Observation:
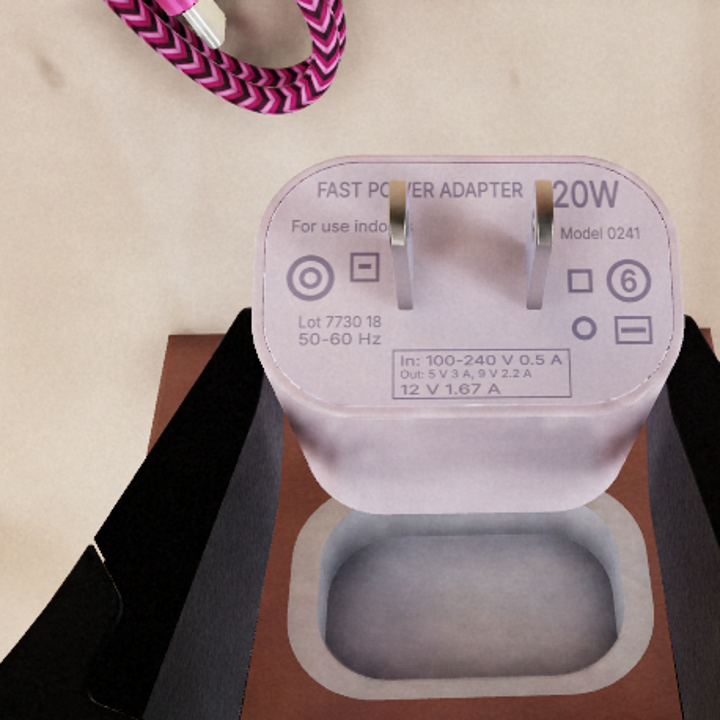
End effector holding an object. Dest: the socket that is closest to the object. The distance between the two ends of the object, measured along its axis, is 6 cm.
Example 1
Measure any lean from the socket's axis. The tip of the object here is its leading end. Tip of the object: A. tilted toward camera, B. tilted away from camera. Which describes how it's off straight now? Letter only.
B
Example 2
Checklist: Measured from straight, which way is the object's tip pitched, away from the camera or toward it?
The tip is pitched 23° away from the camera.
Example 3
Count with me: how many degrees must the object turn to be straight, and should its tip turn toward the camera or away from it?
23 degrees, toward the camera.
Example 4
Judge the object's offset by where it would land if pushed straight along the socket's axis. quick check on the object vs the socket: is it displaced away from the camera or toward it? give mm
away from the camera, 2 mm
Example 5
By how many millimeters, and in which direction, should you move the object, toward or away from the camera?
2 mm toward the camera
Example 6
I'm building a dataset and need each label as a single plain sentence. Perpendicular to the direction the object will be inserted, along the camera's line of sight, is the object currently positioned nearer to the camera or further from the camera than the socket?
It is positioned further from the camera.
